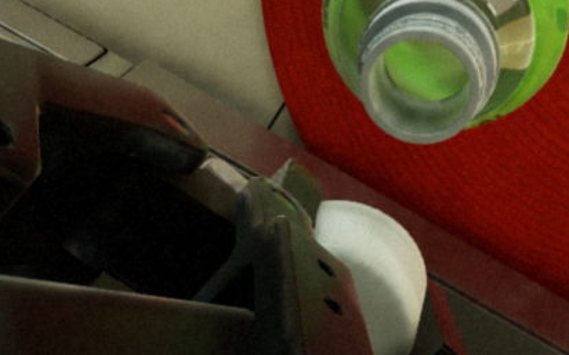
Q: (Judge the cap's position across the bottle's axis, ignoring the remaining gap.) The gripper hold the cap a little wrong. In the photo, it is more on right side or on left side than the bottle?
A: Left side
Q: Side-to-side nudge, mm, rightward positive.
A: 1.2 mm
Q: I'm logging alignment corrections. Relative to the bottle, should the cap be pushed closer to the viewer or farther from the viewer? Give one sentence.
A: It should be pushed closer to the viewer.
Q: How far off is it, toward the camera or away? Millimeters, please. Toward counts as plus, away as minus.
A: -23.6 mm
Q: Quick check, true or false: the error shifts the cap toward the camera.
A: False
